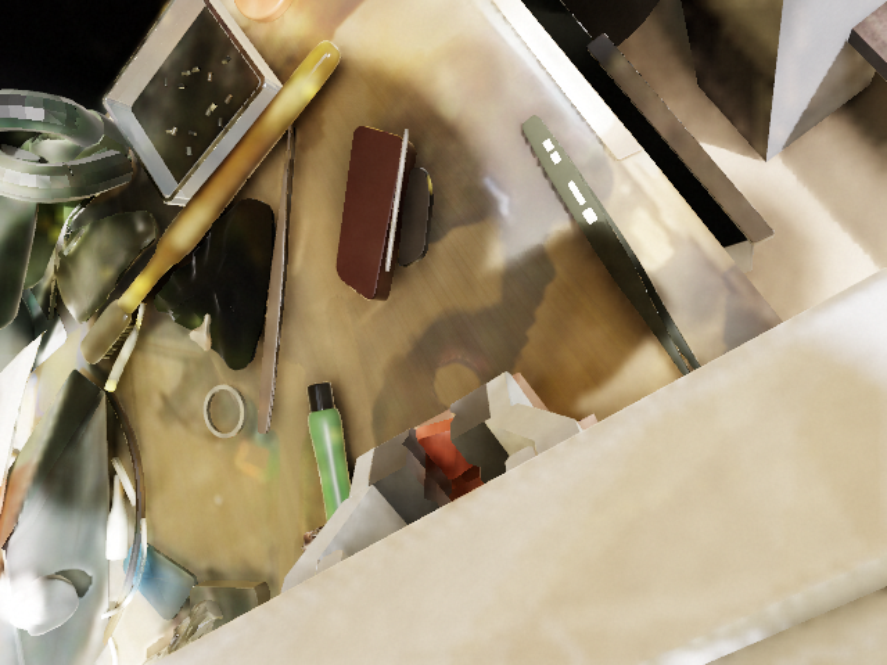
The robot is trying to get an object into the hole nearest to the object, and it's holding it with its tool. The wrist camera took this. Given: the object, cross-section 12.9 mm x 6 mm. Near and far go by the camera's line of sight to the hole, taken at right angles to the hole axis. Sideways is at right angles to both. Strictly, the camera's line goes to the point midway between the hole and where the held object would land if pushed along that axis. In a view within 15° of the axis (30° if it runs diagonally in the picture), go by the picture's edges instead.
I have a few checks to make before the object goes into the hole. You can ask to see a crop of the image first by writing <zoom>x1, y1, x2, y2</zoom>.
<zoom>410, 370, 550, 510</zoom>
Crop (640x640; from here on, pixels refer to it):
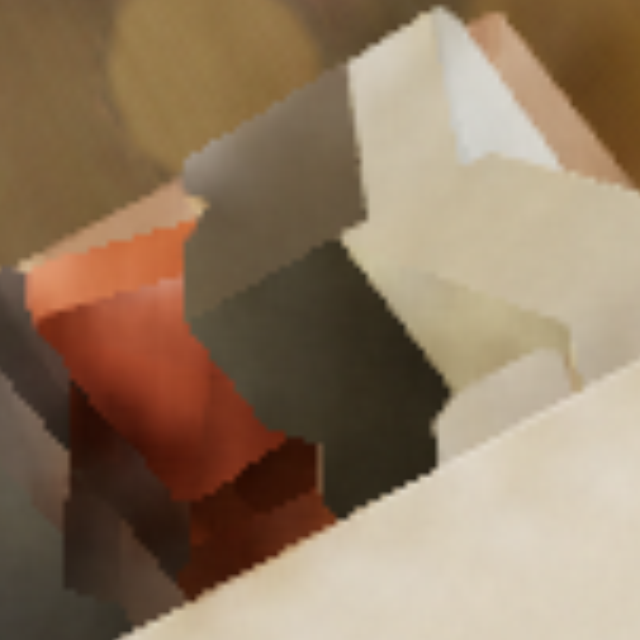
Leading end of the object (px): (273, 425)
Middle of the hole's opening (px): (276, 454)
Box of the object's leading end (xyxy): [174, 342, 375, 514]
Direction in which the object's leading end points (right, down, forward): [0.60, 0.72, 0.35]
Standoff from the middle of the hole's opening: 0.0032 m
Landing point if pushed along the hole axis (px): (309, 467)
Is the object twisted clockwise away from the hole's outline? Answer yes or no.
No
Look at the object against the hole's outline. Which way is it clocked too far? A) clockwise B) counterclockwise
B
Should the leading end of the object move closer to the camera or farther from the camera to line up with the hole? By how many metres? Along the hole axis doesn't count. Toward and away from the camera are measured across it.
Farther, 0.0033 m
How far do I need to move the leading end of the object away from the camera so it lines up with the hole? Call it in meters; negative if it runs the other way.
+0.0033
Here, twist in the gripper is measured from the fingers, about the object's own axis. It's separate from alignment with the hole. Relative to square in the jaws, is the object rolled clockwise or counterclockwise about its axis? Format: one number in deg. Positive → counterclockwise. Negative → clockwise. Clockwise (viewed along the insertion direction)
+5
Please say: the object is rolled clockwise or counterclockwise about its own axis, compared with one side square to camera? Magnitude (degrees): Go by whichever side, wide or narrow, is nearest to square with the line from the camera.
Clockwise, 16°
